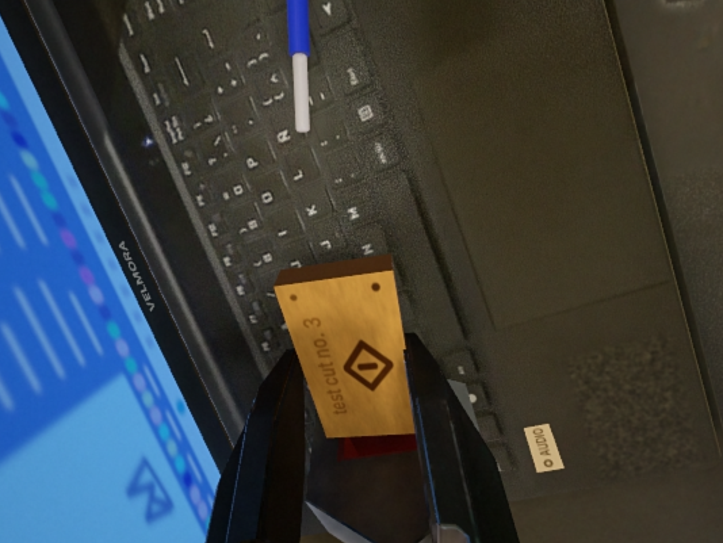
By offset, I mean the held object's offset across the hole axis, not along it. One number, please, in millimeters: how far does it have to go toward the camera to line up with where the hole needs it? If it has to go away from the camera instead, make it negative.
+2.6 mm

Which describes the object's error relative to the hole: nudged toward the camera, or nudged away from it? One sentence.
It's nudged away from the camera.

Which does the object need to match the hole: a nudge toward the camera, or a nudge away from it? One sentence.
It needs a nudge toward the camera.

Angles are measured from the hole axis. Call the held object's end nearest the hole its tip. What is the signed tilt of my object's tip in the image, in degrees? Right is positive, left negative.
-7°

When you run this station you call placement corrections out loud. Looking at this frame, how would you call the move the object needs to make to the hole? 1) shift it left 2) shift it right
2

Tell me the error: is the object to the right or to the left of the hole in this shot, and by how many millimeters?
To the left, 4.0 millimeters

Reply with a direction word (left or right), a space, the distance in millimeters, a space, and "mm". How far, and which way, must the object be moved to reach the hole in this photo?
right 4.0 mm
